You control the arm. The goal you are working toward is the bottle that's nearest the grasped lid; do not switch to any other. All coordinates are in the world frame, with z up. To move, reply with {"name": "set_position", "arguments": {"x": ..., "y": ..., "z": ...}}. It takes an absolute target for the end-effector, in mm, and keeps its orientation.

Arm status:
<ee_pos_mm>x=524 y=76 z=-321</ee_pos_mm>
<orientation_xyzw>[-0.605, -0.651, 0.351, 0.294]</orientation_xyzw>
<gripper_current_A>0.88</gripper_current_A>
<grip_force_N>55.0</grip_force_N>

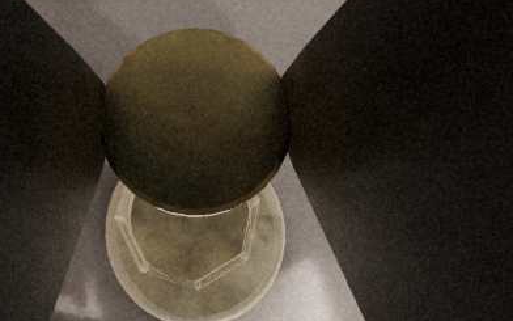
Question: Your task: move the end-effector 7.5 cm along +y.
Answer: {"name": "set_position", "arguments": {"x": 524, "y": 151, "z": -321}}
